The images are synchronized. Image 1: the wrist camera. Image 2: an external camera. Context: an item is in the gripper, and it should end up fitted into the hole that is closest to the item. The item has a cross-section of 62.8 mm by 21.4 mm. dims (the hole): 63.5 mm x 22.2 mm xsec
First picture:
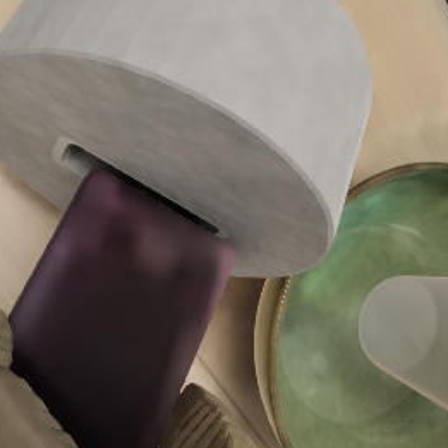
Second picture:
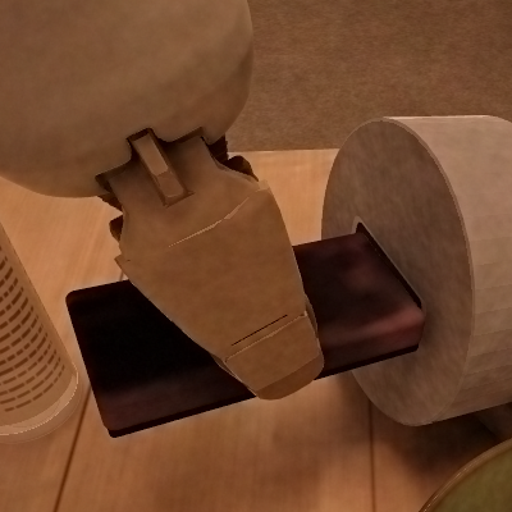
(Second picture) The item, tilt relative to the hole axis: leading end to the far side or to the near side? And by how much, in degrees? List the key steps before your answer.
Leading end at [392, 288]
50 mm back along its center line: [285, 314]
If it were straight, that would be at [286, 304]
The difference has a component of 3.1 px to the far side
At about 0.85 px/mm, that's 3.1 / 0.85 = 3.6 mm
Its tail end leans asin(3.6 / 50) = 4° that way, so its leading end points to the near side
So: Near side, 4 degrees
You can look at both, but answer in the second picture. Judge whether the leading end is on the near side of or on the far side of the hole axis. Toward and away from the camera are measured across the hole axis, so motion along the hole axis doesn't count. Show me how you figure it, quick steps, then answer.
The second picture: leading end at [392, 288], hole at [384, 278]
The first picture: leading end at [163, 211], hole at [139, 196]
Let g be the gap along the axis, d the offset away from the second picture's camera, and s the offset downward in the second picture
s ≈ 4.9 mm
In the second picture it looks -2.9 mm out along the axis: 0.88 g + 0.48 d = -2.9
In the first picture it looks 10.5 mm across the axis (right is positive): -0.87 d + 0.5 s = 10.5
Solving: g = 1.8 mm, d = -9.3 mm
So: Near side
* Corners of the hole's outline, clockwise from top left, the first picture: [69, 140], [223, 230], [195, 240], [57, 162]
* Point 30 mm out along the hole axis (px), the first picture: [105, 267]
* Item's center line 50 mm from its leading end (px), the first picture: [102, 336]
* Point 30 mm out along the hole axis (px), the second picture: [323, 287]
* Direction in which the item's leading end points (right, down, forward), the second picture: [0.88, -0.26, 0.40]
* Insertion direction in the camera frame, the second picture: [0.86, -0.19, 0.47]
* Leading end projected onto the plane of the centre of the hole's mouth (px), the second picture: [395, 288]
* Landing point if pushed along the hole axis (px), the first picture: [165, 207]
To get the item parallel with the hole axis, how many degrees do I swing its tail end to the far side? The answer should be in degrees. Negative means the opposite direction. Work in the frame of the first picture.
-6
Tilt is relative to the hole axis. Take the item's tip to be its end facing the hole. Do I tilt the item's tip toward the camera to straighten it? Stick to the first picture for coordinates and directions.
No.
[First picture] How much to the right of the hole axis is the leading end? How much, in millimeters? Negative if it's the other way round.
10.5
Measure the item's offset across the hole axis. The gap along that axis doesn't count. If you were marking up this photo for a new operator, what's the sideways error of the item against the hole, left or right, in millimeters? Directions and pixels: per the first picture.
Right, 10.5 mm
